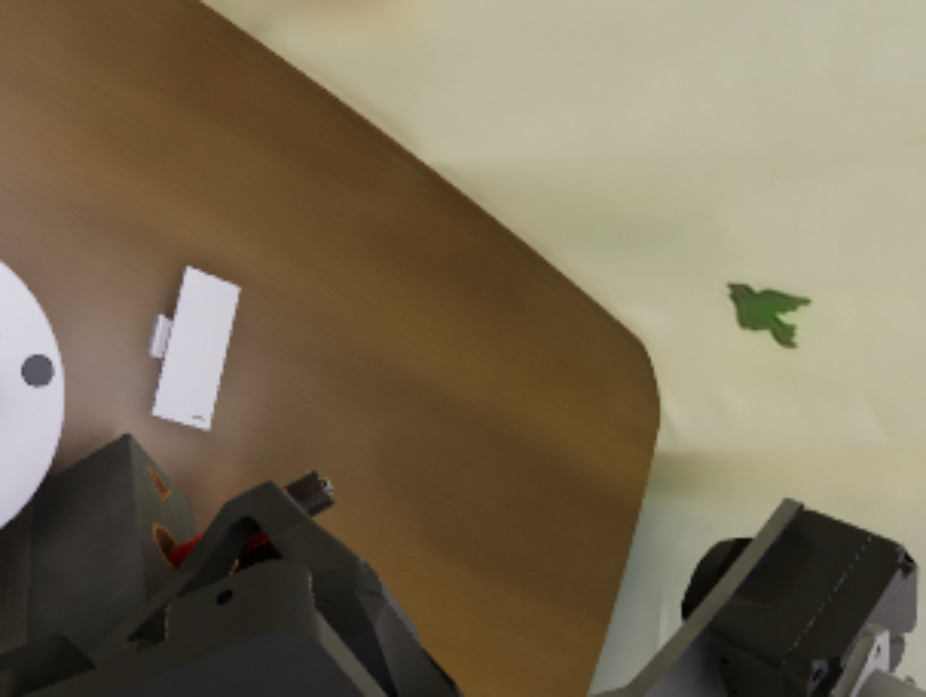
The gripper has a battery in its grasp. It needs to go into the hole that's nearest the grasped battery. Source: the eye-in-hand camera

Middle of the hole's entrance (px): (169, 548)
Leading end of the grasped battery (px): (179, 567)
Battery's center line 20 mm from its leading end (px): (245, 531)
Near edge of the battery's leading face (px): (173, 570)
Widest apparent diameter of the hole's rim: 47 px
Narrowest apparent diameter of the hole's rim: 15 px
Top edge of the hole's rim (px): (157, 527)
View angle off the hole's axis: 71 degrees
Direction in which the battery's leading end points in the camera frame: [-0.85, 0.52, 0.09]
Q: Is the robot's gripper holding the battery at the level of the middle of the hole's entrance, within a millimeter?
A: Yes
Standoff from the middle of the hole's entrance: 0.4 mm
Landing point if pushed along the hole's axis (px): (178, 567)
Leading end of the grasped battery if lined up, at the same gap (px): (170, 547)
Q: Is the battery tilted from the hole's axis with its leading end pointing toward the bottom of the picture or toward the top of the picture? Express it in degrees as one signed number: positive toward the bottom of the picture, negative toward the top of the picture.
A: 0
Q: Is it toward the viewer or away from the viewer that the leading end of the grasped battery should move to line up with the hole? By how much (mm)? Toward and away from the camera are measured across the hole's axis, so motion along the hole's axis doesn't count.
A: Hard to tell from this view: somewhere between 5.0 mm toward and 6.0 mm away. I'd look again from closer, or from another side.
